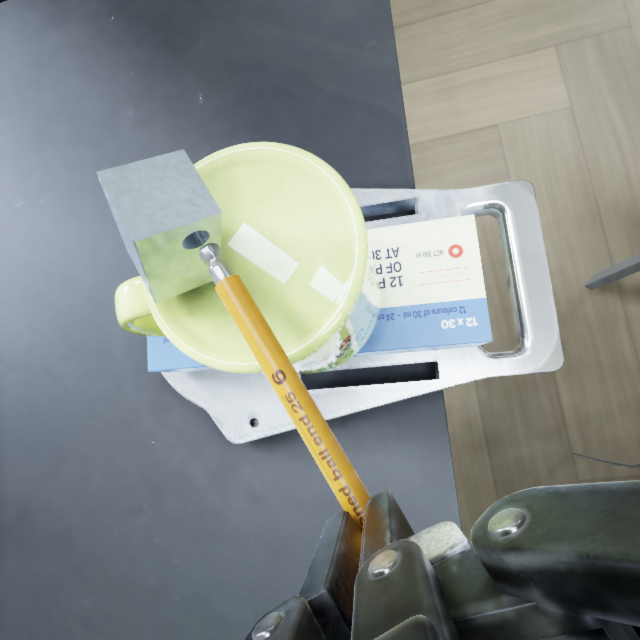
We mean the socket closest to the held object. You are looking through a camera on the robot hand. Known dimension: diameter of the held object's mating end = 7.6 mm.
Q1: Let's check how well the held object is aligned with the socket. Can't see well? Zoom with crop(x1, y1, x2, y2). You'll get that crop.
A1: crop(150, 190, 270, 310)
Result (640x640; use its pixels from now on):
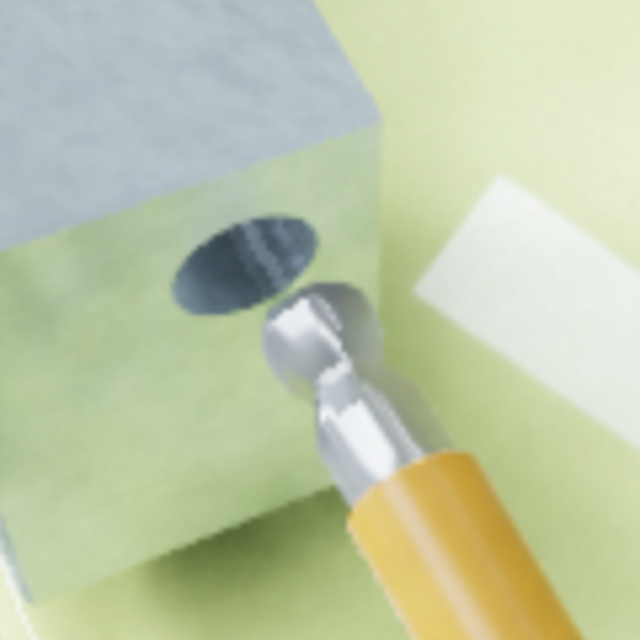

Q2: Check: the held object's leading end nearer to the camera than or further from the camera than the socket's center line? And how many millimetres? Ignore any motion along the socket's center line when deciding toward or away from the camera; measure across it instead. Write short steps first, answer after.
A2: Leading end at (303, 305), socket at (246, 266)
Gap along the axis ≈ 3.4 mm
Pushed straight in, it lands at (273, 255)
Its miss has a component of 2.2 px further from the camera
Scale that way ≈ 10.03 px/mm
Offset = 2.2 / 10.03 = 0.2 mm
Final answer: Further, 0.2 mm

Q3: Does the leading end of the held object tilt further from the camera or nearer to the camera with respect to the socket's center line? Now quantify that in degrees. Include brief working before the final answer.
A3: If it were straight, the held object would be seen about 61° from end-on
It's seen about 66° from end-on
Its back end leans 66 - 61 = 5° further from the camera, so its leading end points nearer to the camera
Final answer: Nearer, 5°
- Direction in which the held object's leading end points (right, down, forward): [-0.52, -0.85, 0.13]
